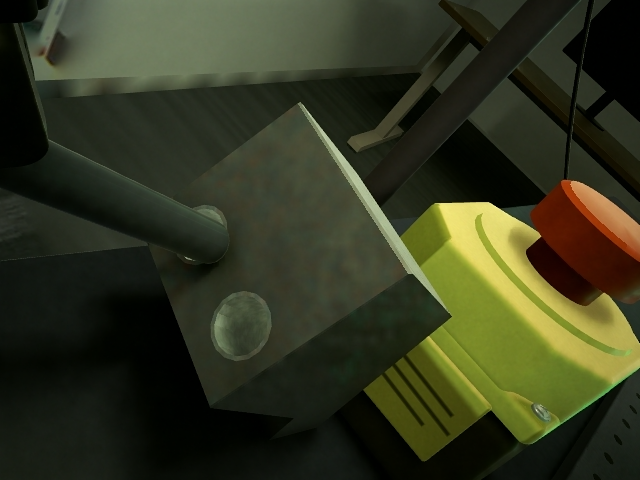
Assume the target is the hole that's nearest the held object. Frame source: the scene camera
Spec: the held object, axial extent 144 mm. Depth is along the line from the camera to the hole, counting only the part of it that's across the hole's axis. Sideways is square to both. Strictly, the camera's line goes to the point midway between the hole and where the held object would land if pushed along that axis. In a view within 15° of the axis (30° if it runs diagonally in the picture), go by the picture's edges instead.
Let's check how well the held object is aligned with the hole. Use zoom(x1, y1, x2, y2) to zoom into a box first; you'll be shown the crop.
zoom(90, 150, 290, 350)
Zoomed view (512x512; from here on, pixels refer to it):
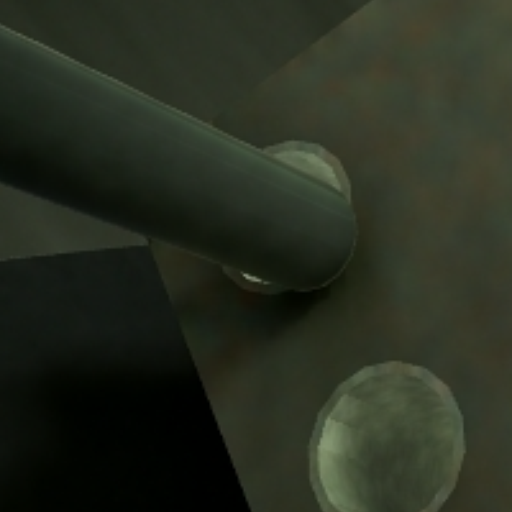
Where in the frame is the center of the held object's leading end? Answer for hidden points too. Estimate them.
(320, 241)
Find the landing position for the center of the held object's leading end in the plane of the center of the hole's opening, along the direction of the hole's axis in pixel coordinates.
(324, 243)
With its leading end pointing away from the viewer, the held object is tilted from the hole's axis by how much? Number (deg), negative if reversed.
-3
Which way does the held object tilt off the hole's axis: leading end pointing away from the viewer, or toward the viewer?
toward
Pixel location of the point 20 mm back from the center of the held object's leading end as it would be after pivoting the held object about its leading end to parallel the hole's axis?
(193, 168)
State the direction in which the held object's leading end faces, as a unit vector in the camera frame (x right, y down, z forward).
[0.47, 0.27, 0.84]
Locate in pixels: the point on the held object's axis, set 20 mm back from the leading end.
(176, 179)
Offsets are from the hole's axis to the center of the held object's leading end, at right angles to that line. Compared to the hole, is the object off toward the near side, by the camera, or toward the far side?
Toward the near side, 6.5 mm.
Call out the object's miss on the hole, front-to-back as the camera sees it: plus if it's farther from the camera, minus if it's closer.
-6.5 mm
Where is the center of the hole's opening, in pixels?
(281, 216)
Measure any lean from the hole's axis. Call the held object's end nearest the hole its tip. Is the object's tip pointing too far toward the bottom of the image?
No
